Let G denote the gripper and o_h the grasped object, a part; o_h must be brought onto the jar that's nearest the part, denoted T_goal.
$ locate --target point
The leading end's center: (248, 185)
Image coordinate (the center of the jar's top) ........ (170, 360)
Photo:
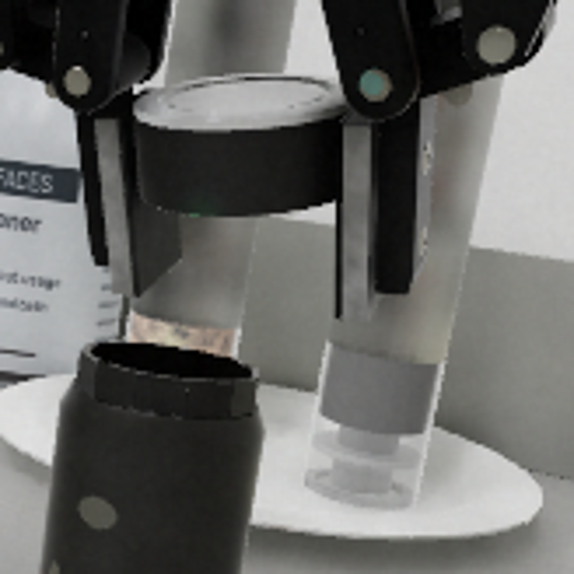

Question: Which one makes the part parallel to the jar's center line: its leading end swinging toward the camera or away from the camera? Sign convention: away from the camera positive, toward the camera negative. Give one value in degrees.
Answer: -14
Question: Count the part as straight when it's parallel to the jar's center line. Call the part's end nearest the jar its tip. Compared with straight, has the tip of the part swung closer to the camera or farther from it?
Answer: farther
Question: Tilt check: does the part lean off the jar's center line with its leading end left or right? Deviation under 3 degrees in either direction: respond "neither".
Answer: right
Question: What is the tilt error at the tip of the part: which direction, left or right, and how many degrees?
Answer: Right, 10°
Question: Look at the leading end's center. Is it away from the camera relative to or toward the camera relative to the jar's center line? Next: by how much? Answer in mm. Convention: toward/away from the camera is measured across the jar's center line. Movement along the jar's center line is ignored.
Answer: Can't tell exactly from this view: probably between 4.0 mm toward and 12.0 mm away. I'd look again from closer, or from another side.
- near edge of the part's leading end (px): (252, 217)
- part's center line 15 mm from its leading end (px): (246, 104)
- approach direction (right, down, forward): [-0.13, 0.97, 0.23]
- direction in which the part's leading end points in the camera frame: [0.08, 0.89, 0.44]
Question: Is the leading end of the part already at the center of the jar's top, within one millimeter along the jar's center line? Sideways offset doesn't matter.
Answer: no
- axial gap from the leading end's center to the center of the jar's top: 35.0 mm
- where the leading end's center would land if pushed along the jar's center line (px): (220, 365)
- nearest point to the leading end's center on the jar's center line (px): (196, 178)
